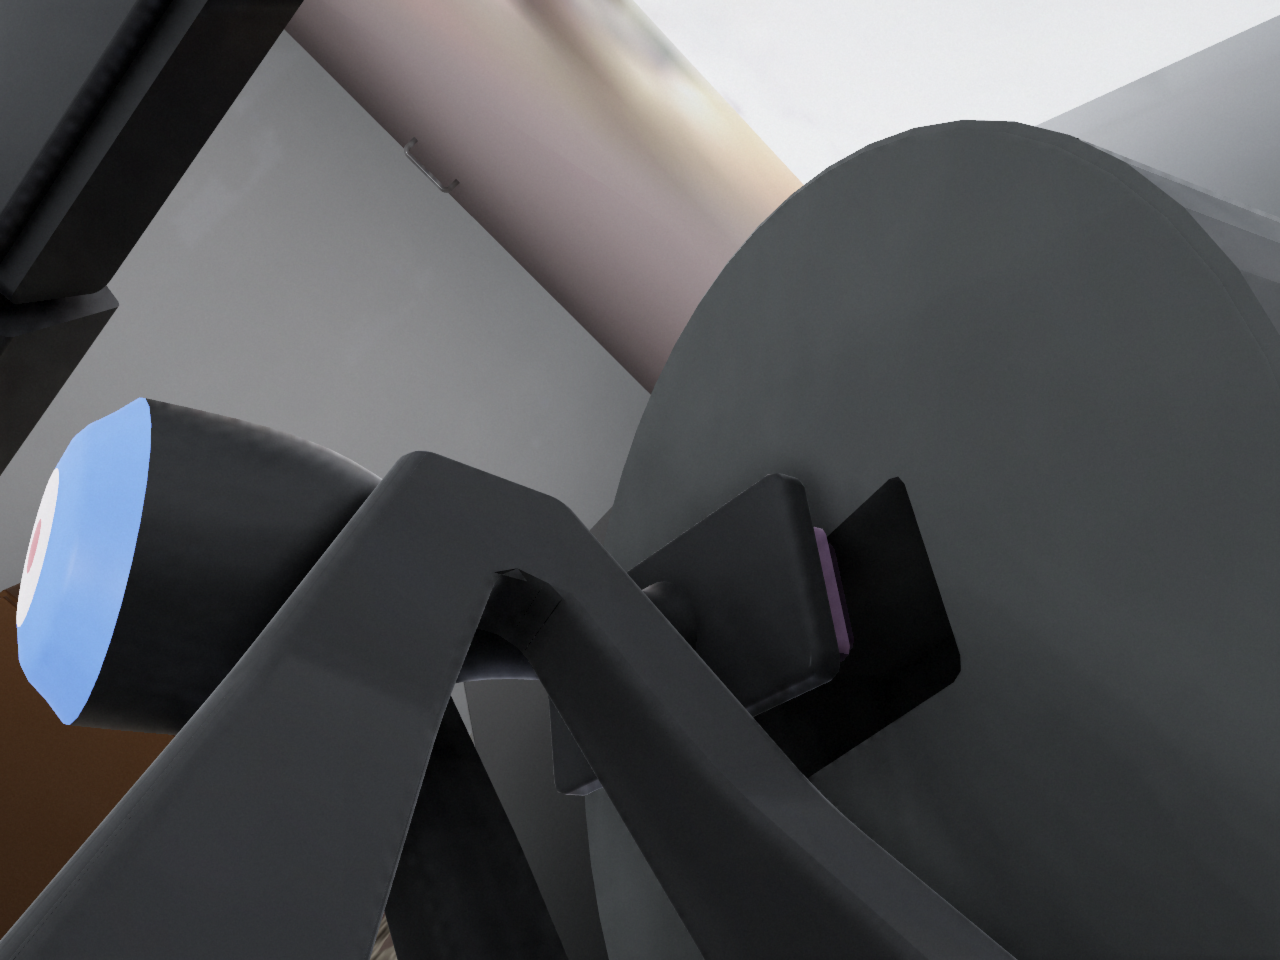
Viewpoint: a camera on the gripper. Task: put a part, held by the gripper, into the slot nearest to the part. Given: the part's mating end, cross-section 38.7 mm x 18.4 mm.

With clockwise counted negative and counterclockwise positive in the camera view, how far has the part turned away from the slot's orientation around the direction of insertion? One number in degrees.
-5°
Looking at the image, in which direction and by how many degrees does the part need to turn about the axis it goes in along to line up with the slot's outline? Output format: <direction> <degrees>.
counterclockwise 5
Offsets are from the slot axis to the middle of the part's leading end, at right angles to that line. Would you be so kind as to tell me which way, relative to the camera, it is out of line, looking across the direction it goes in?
Away from the camera
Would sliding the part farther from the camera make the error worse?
Yes
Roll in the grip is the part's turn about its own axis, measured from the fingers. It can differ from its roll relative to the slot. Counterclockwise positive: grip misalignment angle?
-20°
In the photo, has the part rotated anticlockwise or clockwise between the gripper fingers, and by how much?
It has rotated 20° clockwise between the fingers.
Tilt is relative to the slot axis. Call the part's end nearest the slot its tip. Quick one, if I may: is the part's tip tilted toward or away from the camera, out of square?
Away
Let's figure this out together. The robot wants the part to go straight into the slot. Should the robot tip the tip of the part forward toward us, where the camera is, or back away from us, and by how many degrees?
Forward toward us, 9 degrees.
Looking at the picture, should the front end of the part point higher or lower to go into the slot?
higher
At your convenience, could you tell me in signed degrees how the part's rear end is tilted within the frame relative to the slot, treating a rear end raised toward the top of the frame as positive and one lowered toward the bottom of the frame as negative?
+3°
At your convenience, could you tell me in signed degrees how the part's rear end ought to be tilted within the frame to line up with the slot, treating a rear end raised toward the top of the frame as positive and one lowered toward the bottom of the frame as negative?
-3°
